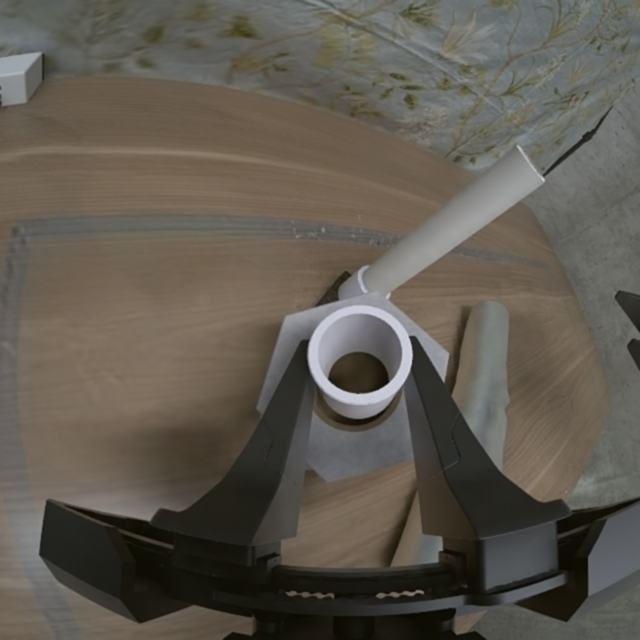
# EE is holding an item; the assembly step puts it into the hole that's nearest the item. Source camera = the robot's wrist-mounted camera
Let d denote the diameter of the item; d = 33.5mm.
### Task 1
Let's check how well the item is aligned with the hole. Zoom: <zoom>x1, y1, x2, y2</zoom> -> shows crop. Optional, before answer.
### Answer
<zoom>260, 320, 450, 510</zoom>
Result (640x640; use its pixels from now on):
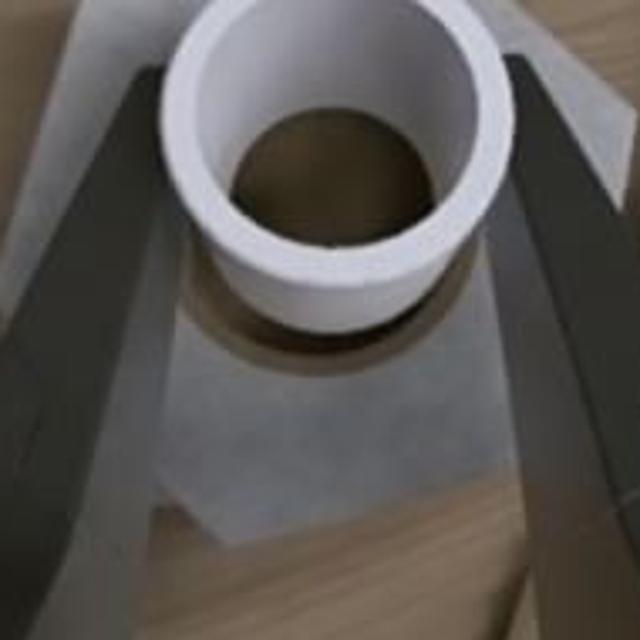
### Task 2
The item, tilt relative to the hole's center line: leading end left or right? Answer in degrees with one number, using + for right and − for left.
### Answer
0
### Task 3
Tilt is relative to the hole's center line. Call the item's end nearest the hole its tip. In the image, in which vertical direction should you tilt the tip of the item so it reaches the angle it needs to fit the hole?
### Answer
Up
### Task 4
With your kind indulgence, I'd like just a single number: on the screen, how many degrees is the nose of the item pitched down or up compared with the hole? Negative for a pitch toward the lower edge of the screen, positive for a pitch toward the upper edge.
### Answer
-4°
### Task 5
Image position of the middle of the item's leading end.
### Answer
[331, 204]
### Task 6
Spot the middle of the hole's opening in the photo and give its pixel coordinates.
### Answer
[317, 210]
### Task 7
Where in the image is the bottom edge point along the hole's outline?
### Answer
[319, 356]
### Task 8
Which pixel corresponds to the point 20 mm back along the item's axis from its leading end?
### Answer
[333, 164]
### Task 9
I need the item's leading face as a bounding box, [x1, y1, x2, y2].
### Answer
[202, 82, 459, 332]
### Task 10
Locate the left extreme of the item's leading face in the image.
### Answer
[202, 207]
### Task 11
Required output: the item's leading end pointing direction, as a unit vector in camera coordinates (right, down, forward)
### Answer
[0.10, 0.40, 0.91]
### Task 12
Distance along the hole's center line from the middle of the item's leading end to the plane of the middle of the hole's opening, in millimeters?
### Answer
Unclear from nearly end-on: probably 0 to 5 mm. A side view would settle it.
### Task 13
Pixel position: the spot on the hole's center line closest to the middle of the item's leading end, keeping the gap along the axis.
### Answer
[317, 207]
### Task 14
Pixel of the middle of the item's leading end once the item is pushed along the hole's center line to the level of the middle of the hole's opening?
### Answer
[331, 207]
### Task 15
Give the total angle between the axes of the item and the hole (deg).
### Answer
4
